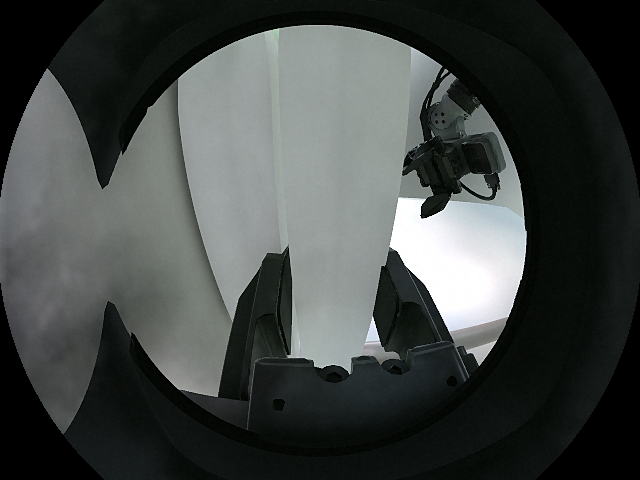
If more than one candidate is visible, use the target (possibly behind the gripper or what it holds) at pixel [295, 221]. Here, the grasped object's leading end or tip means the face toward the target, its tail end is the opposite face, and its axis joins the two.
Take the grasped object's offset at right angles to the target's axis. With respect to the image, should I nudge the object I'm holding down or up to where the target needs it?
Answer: down

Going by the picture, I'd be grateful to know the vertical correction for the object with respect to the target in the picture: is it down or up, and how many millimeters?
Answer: Down, 6.8 mm
